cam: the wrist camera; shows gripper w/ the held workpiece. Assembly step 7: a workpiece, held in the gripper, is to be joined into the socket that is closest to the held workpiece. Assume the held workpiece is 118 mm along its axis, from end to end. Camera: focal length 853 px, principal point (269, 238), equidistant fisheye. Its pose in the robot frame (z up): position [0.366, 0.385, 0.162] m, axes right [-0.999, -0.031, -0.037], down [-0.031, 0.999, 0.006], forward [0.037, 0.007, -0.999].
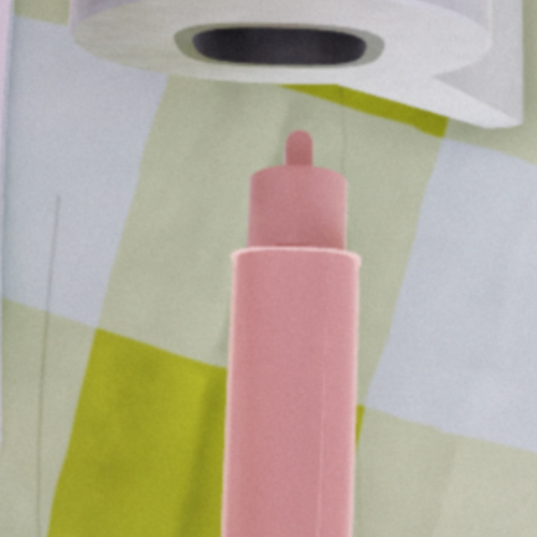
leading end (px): (299, 130)
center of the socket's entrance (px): (279, 48)
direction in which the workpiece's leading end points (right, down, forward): [0.04, -0.97, 0.25]
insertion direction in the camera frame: [0.03, -1.00, -0.01]
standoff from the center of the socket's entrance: 9.0 mm
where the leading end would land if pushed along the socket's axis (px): (301, 56)
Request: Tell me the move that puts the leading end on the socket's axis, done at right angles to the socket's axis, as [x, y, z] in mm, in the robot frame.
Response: [2.5, 0.0, 4.1]
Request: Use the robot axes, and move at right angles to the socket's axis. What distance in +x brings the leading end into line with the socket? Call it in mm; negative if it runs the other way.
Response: 2.5
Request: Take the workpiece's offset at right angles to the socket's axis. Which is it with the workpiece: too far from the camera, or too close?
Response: Too far from the camera, 4.1 mm.
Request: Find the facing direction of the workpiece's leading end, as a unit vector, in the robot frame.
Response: [0.00, -0.97, -0.26]
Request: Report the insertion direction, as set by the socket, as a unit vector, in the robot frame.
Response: [0.00, -1.00, 0.00]
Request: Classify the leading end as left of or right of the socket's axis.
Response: right
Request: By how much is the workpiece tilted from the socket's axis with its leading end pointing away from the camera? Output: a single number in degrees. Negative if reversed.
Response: 15
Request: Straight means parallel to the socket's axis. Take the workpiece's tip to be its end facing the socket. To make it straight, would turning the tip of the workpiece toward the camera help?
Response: Yes
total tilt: 15°
